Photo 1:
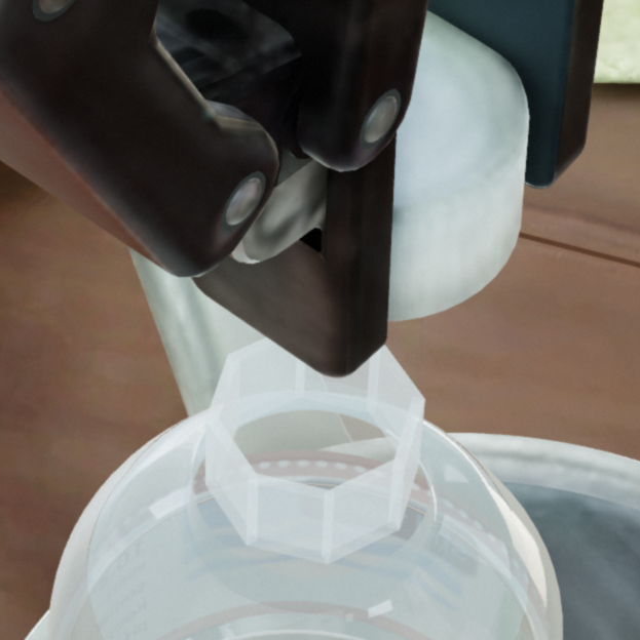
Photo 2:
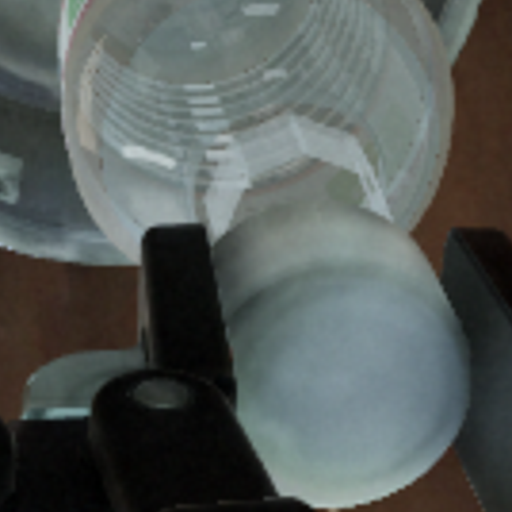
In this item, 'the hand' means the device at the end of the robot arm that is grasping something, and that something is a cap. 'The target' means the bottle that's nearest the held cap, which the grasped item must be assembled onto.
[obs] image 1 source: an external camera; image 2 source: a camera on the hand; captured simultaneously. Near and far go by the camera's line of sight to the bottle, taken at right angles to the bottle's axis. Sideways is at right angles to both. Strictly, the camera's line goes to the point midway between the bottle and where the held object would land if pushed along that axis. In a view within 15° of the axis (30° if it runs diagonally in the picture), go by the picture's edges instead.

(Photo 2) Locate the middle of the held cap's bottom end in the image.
[309, 320]
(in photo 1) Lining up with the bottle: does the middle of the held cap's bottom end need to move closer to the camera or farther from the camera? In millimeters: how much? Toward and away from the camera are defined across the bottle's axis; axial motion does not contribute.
Closer, 2 mm
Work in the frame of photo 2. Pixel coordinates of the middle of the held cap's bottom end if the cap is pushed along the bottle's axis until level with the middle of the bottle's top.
[268, 209]
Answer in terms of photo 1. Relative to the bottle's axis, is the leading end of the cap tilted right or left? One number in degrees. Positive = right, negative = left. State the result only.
0.2
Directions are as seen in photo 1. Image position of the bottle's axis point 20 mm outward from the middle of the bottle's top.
[320, 301]
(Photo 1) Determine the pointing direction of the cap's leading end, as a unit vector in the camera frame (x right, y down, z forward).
[-0.01, 0.59, 0.81]
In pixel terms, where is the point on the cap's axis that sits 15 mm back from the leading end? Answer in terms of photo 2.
[332, 384]
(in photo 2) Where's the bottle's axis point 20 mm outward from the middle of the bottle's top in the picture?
[330, 294]
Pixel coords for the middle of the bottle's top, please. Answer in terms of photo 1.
[315, 409]
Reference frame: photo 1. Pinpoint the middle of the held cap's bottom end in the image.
[377, 208]
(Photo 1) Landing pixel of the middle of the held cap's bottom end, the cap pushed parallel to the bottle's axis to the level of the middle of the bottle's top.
[364, 395]
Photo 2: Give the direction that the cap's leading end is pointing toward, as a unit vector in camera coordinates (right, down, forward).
[-0.02, -0.34, 0.94]
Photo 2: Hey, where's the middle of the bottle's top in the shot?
[304, 230]
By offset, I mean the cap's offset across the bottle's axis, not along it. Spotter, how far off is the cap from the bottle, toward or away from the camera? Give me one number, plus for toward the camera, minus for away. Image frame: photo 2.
+5 mm
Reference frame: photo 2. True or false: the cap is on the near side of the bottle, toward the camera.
True
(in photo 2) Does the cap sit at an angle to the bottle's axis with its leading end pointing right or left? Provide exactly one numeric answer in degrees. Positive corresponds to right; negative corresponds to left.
0.1
